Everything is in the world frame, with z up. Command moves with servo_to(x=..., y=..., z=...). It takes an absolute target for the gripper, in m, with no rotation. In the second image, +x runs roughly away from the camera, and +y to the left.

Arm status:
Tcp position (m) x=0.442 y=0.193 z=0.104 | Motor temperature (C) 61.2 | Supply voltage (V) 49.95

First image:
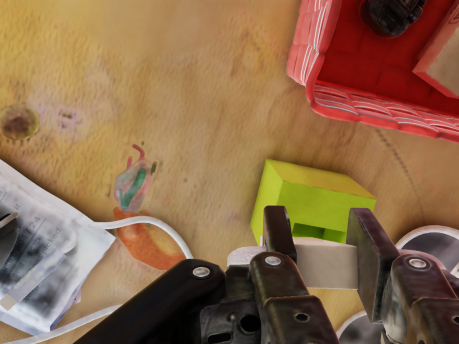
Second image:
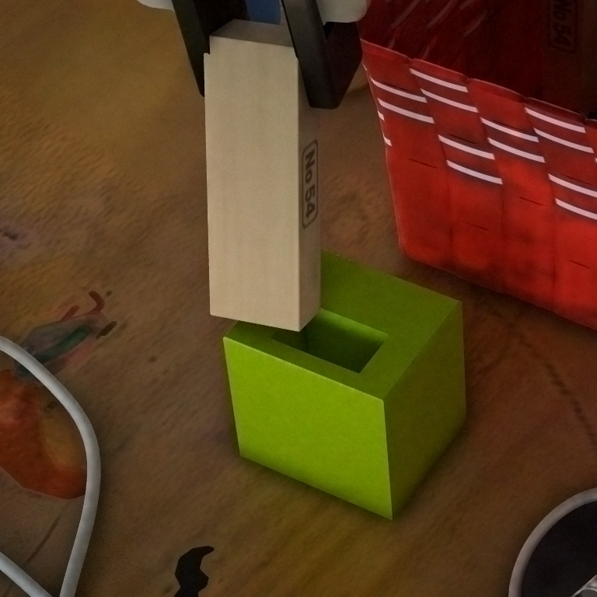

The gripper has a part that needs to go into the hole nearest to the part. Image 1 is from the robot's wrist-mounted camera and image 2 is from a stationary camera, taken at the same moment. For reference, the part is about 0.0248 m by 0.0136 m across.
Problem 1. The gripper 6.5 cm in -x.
servo_to(x=0.377, y=0.193, z=0.104)
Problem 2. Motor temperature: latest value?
61.2 C
